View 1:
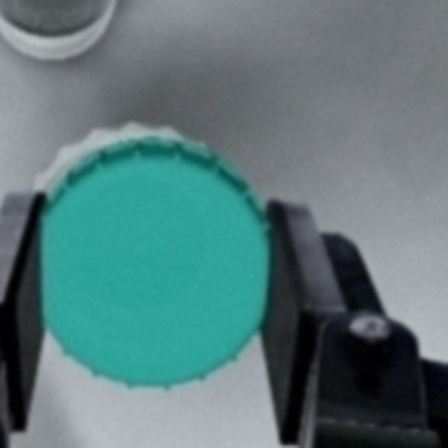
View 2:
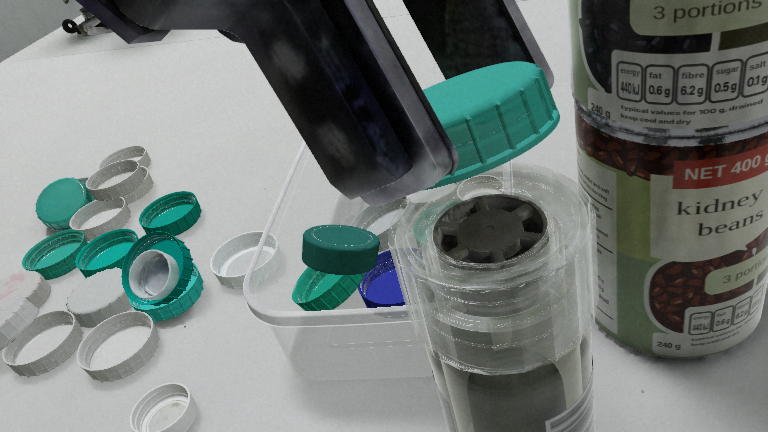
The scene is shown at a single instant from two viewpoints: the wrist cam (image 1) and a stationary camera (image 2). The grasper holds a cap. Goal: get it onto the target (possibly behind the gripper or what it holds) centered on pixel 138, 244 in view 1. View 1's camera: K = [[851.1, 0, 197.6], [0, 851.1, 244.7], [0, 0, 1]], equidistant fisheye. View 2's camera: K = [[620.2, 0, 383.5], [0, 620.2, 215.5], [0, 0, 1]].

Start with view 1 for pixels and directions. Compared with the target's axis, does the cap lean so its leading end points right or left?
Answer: Right
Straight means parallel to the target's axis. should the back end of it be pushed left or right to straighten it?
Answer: right
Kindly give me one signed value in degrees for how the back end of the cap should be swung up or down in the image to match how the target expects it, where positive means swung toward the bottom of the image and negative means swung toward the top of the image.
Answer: -16°
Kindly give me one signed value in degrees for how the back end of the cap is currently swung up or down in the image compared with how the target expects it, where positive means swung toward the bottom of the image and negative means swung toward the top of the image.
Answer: +16°
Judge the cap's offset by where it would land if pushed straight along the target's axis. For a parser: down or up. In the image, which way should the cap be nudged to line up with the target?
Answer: up
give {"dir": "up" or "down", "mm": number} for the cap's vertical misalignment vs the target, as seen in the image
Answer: {"dir": "down", "mm": 2.4}
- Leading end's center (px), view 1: [152, 257]
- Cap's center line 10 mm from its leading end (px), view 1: [152, 276]
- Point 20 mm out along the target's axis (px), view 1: [149, 243]
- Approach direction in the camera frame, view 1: [-0.17, 0.01, 0.99]
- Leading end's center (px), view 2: [464, 147]
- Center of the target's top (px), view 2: [487, 217]
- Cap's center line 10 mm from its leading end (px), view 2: [448, 103]
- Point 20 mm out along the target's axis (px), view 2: [475, 142]
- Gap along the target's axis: 19.0 mm
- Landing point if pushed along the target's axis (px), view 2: [476, 217]
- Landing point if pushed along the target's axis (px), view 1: [141, 257]
